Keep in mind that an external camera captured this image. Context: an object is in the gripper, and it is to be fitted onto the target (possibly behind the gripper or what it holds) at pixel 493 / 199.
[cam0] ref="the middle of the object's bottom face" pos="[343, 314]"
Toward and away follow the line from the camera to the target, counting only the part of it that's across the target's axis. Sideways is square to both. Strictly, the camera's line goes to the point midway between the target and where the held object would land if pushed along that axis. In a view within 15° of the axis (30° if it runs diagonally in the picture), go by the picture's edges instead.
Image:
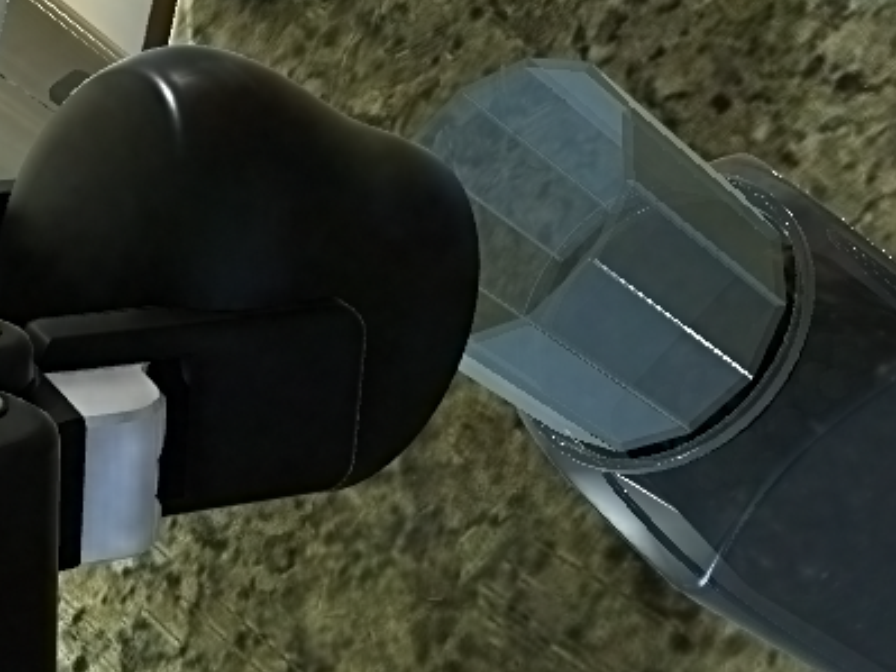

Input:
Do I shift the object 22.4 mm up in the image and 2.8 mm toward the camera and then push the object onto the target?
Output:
Not yet. Swing the object's back end 10° up in the image, pivoting on its leading end. Then make that move, and guide it straight on.
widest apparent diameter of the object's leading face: 366 px
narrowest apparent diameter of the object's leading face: 231 px
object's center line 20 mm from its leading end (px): [221, 271]
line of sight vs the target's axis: 47°
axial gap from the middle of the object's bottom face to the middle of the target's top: 7.2 mm
